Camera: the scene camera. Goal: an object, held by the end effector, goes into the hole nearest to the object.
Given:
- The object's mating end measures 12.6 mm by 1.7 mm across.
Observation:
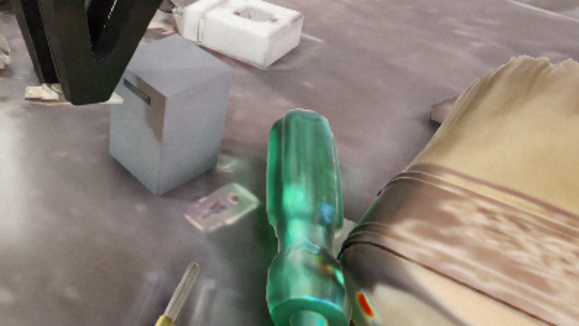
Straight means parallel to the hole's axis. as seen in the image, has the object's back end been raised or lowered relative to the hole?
it's been raised.
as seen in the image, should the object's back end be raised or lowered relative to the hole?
it should be lowered.
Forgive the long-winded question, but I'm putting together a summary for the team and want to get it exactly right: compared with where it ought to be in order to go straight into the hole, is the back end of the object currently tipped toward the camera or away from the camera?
Toward
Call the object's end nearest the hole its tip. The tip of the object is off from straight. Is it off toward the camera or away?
away
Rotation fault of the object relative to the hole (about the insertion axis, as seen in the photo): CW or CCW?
CCW
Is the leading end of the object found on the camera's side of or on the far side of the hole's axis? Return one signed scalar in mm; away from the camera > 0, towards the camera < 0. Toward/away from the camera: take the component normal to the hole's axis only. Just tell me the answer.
-0.6
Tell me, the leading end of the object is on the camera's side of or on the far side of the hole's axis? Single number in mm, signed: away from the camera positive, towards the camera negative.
-0.6
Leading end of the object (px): (112, 94)
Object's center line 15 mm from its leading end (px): (77, 92)
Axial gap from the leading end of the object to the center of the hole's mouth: 9.6 mm
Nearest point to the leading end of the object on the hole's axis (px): (113, 100)
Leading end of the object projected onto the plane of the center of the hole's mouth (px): (134, 85)
